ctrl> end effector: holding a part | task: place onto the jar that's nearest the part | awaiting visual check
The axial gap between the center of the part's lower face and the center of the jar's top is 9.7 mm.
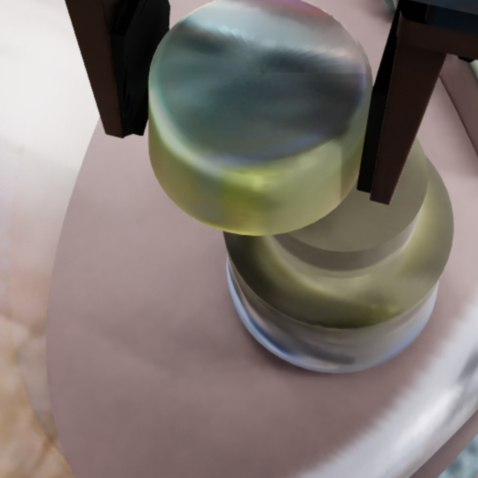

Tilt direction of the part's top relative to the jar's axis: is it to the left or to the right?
Right
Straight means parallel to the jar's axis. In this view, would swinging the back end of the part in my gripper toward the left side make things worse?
No
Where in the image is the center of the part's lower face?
(255, 141)
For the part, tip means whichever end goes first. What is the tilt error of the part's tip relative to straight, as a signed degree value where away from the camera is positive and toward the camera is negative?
-14°
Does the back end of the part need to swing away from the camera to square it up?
No
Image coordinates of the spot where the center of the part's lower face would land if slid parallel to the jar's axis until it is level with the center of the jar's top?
(257, 158)
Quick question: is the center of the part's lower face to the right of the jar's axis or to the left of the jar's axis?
Left
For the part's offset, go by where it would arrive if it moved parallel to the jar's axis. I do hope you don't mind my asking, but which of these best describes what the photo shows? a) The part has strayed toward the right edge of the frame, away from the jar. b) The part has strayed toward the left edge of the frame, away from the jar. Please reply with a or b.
b
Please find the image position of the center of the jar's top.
(340, 170)
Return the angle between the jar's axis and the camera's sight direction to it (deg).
22
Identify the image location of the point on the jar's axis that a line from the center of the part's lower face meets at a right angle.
(342, 153)
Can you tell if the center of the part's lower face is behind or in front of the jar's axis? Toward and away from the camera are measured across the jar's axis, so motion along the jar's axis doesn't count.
Behind
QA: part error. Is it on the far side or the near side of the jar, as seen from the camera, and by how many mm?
Far side, 3 mm
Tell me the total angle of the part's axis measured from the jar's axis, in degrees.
14
